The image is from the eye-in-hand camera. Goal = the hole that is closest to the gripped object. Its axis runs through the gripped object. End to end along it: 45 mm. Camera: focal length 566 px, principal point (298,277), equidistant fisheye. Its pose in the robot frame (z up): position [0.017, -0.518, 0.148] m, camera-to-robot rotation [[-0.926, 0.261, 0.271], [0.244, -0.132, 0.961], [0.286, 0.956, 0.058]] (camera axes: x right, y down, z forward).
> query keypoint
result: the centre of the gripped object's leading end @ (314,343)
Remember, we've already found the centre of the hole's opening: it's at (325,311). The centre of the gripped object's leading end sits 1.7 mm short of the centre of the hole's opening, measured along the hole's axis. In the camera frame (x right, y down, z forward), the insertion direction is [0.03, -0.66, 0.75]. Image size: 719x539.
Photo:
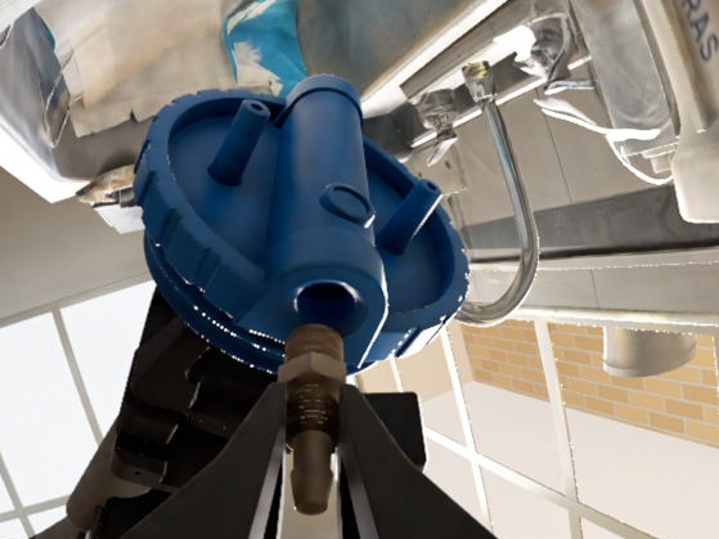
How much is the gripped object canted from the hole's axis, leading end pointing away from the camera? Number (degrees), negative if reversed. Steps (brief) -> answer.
Leading end at (314,343)
30 mm back along its center line: (312,445)
If it were straight, that would be at (311,455)
The difference has a component of 8.8 px towards the camera
At about 2.59 px/mm, that's 8.8 / 2.59 = 3.4 mm
Its back end leans asin(3.4 / 30) = 7° that way, so its leading end points away from the camera
Final answer: 7
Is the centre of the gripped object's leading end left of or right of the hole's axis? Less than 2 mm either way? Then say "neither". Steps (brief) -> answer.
Leading end at (314,343), hole at (325,311)
Gap along the axis ≈ 1.7 mm
Pushed straight in, it lands at (314,338)
Its miss has a component of 10.7 px left
Scale that way ≈ 4.36 px/mm
Offset = 10.7 / 4.36 = 2.5 mm
Final answer: Left
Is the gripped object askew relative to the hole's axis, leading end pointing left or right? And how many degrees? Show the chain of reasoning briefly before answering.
Leading end at (314,343)
30 mm back along its center line: (312,445)
If it were straight, that would be at (311,455)
The difference has a component of 0.7 px right
At about 5.09 px/mm, that's 0.7 / 5.09 = 0.1 mm
Its back end leans asin(0.1 / 30) = 0° that way
Final answer: 0°
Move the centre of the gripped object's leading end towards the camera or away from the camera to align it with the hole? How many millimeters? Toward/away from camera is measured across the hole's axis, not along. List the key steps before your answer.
Leading end at (314,343), hole at (325,311)
Gap along the axis ≈ 1.7 mm
Pushed straight in, it lands at (314,338)
Its miss has a component of 27.3 px away from the camera
Scale that way ≈ 3.01 px/mm
Offset = 27.3 / 3.01 = 9.1 mm
Final answer: Towards, 9.1 mm
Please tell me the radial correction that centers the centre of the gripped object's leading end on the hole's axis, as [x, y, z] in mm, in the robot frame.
[-5.5, -4.4, -6.2]
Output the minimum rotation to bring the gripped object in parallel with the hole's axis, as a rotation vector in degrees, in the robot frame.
[-6, 1, 2]
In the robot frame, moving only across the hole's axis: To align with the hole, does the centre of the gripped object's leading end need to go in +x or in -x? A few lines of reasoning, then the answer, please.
Move right ≈ 2.4 mm, along [-0.93, 0.21, 0.29]
Move away from the camera ≈ -9.1 mm, along [0.36, 0.54, 0.76]
x: 2.4 × -0.93 + -9.1 × 0.36 = -5.5 mm
Final answer: -x
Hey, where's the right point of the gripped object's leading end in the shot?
(342,344)
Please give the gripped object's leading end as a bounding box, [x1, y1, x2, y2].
[285, 321, 342, 364]
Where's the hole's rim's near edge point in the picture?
(325,282)
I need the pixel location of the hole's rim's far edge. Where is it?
(324,337)
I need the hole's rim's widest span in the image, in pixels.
77 px
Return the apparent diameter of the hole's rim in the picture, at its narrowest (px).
55 px
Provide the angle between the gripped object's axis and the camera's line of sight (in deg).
42°
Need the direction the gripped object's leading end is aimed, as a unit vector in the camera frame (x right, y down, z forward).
[0.03, -0.57, 0.82]
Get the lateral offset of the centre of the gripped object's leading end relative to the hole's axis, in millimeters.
9.4 mm
